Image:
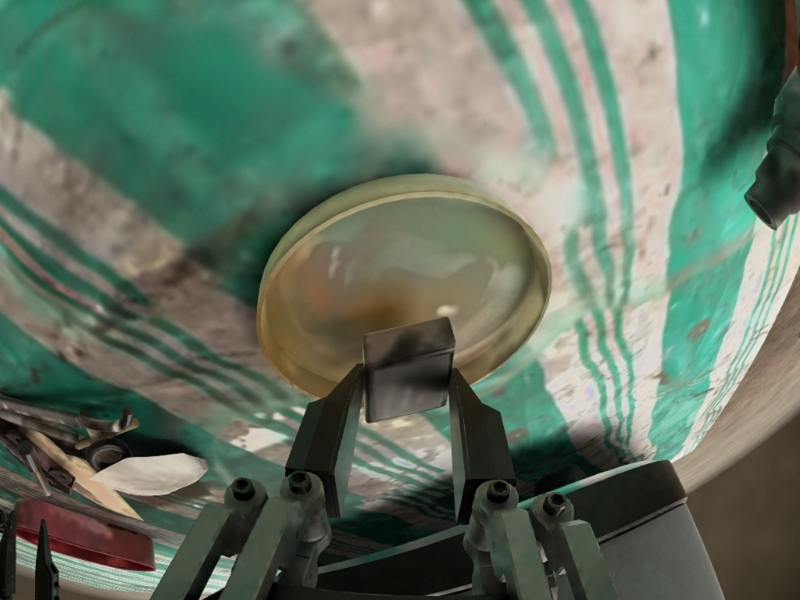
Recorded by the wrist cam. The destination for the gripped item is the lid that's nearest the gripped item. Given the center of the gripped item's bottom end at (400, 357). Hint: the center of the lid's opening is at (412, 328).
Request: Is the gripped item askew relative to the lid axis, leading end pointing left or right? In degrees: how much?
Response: Right, 3°
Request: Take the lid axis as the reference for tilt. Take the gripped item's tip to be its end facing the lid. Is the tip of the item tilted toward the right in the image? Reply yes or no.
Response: yes
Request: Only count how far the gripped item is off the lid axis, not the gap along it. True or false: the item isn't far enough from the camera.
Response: False
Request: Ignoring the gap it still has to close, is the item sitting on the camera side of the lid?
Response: No
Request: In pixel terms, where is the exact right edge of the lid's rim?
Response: (547, 291)
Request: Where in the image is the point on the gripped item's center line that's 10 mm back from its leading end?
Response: (404, 379)
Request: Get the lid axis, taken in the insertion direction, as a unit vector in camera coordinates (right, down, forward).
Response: [-0.19, -0.69, 0.70]
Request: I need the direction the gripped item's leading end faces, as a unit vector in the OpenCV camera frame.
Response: [-0.13, -0.70, 0.70]
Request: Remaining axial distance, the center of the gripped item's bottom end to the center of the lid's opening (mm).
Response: 2.9 mm
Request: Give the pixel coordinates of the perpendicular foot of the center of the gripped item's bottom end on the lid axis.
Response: (413, 334)
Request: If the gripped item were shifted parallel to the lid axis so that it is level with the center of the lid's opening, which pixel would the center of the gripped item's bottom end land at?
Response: (399, 351)
